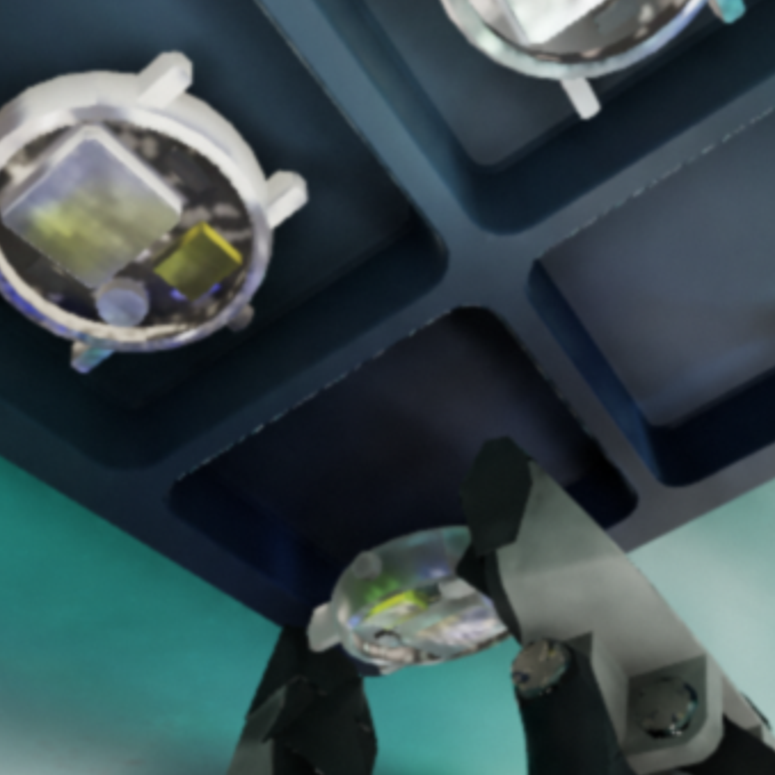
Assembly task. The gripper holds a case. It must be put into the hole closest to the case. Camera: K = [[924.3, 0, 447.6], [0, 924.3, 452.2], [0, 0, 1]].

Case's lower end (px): (432, 574)
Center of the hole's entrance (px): (418, 503)
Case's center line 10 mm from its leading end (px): (443, 624)
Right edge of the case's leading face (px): (529, 553)
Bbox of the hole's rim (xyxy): [149, 292, 646, 647]
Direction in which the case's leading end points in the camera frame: [-0.20, -0.80, 0.56]
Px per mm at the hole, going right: 5.8
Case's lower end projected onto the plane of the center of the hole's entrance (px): (428, 555)
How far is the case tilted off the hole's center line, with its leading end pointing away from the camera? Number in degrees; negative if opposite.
-9
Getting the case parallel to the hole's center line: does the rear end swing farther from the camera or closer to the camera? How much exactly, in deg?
9° closer
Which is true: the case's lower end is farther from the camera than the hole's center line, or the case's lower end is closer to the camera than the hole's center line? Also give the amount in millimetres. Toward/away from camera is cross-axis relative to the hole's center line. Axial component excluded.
15.2 mm farther
